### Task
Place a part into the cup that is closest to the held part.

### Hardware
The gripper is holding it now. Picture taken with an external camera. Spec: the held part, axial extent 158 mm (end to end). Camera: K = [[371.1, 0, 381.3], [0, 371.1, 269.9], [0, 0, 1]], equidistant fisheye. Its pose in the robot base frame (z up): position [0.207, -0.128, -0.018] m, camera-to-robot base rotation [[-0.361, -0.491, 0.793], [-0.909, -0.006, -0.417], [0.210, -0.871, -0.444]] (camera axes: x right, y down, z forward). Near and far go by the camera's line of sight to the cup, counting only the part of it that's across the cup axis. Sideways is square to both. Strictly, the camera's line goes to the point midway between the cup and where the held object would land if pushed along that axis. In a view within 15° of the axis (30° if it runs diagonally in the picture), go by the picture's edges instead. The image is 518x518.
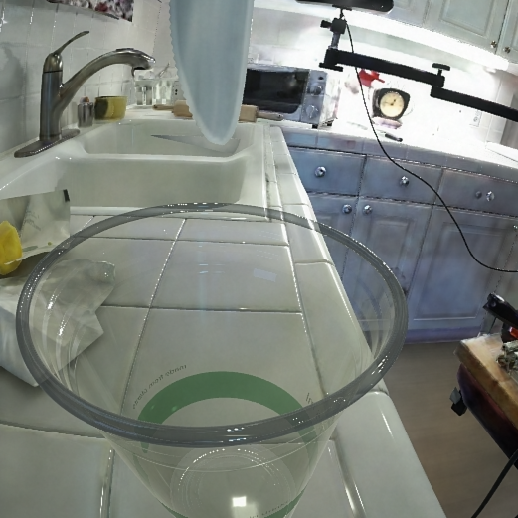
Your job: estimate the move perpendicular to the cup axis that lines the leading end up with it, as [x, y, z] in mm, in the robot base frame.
[2.2, 1.0, 0.0]
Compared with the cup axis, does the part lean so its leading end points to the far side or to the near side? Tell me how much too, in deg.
Far side, 3.4 deg
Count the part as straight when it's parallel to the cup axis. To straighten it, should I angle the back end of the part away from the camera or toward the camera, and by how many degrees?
Away from the camera, 3.4 degrees
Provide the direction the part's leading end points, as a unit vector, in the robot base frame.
[0.06, -0.12, -0.99]
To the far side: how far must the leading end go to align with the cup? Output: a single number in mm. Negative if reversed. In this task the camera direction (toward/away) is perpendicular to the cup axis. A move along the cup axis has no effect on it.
2.2
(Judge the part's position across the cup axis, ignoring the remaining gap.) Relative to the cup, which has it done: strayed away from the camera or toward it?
toward
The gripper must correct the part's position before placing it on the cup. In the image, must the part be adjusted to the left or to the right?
To the left
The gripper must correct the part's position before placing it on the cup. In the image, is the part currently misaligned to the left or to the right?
To the right
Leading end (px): [219, 145]
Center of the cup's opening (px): [210, 268]
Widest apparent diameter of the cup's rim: 372 px
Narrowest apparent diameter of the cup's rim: 218 px
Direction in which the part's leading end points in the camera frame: [-0.12, 0.83, 0.54]
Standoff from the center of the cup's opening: 29.2 mm
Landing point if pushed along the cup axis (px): [213, 272]
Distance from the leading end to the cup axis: 2.4 mm
